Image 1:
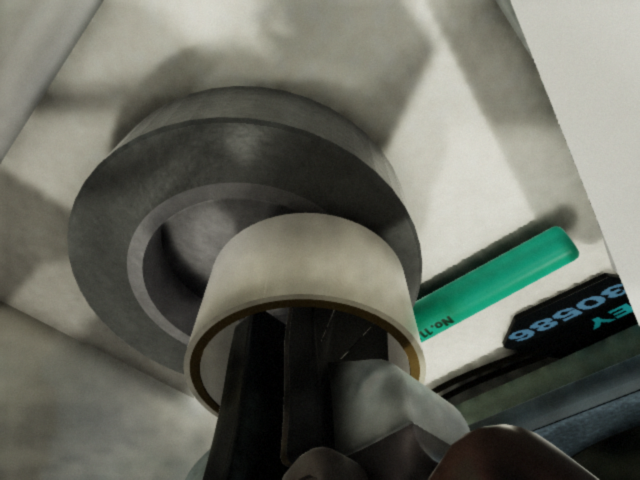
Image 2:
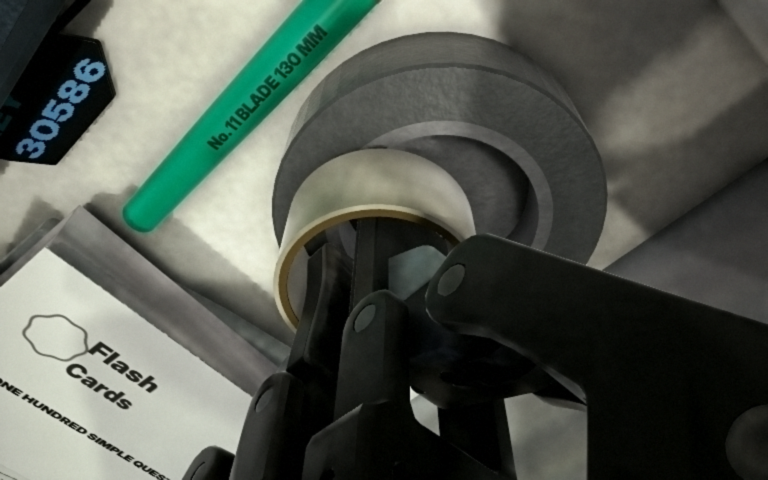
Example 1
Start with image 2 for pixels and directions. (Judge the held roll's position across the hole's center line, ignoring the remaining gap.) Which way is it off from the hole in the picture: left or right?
Left
